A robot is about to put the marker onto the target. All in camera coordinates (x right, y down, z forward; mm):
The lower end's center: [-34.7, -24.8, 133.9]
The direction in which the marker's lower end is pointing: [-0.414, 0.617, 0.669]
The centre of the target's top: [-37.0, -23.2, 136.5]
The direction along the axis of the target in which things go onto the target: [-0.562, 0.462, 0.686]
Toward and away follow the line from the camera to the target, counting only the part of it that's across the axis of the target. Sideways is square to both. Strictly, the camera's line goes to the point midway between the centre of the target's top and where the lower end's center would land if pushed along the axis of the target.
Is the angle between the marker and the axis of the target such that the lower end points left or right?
right
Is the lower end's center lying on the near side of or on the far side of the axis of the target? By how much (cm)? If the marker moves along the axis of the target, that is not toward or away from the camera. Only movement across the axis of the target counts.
0.00 cm
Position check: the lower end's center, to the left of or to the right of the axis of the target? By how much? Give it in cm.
0.02 cm right
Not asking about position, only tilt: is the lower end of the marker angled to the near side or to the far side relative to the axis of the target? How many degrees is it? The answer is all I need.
5° to the near side
